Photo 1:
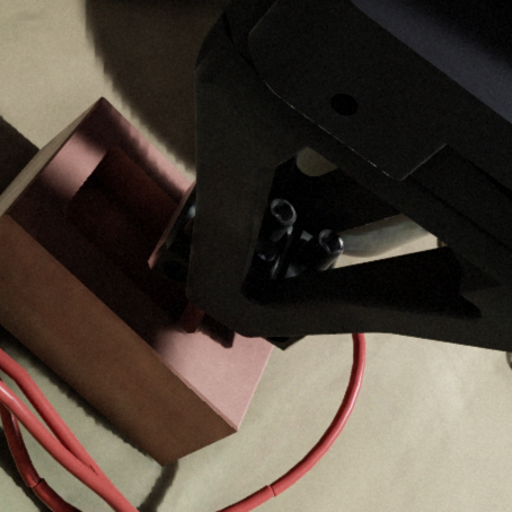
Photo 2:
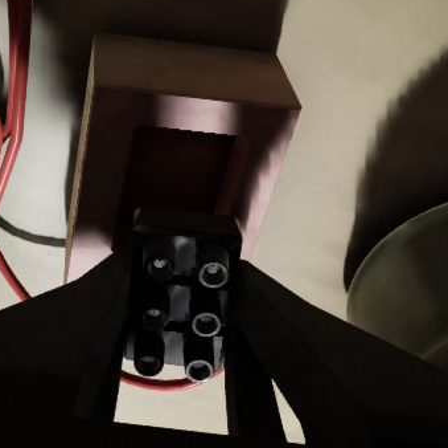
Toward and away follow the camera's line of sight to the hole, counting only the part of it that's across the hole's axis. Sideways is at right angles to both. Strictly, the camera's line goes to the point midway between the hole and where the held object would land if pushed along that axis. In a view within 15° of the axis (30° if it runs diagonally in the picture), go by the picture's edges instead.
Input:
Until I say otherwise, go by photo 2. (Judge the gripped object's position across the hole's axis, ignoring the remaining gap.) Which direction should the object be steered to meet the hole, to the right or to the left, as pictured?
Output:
It should be steered to the right.
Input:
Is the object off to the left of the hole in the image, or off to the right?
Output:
It's off to the left.
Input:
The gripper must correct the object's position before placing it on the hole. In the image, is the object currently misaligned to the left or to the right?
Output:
To the left
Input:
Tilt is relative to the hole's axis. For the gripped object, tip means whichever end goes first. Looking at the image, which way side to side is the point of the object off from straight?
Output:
Right
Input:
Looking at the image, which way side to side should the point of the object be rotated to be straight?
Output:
Left
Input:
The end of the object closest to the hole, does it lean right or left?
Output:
It leans right.
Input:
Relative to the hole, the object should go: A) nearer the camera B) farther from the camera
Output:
A
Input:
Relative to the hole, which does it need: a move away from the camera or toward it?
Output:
toward
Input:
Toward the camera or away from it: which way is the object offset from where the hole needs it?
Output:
Away
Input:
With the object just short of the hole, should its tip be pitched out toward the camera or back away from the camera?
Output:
Out toward the camera
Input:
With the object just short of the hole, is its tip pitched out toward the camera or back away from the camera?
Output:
Back away from the camera
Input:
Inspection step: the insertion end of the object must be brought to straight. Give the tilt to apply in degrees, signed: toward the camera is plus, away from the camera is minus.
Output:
14°
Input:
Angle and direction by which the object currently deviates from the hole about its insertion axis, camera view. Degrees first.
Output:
4° counterclockwise
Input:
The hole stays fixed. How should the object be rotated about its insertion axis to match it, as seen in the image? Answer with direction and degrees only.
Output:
clockwise 4 degrees
